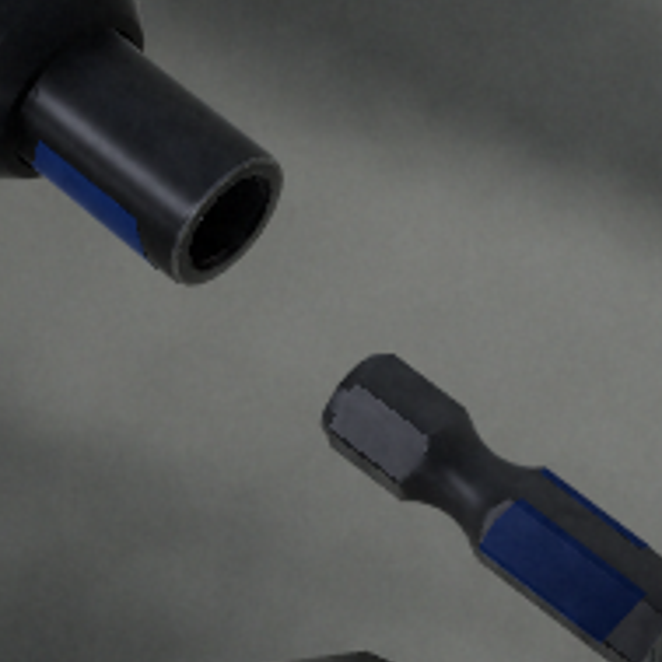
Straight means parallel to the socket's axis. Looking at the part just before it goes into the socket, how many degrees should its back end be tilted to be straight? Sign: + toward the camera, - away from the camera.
+6.2°
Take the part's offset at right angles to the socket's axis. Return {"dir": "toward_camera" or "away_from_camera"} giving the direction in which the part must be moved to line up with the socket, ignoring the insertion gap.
{"dir": "away_from_camera"}
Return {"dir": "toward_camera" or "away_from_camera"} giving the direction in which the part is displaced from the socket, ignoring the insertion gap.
{"dir": "toward_camera"}
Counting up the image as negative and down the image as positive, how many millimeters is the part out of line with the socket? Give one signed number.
+3 mm
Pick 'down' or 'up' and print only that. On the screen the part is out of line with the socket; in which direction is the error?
down
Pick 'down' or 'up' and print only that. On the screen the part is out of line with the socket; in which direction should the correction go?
up
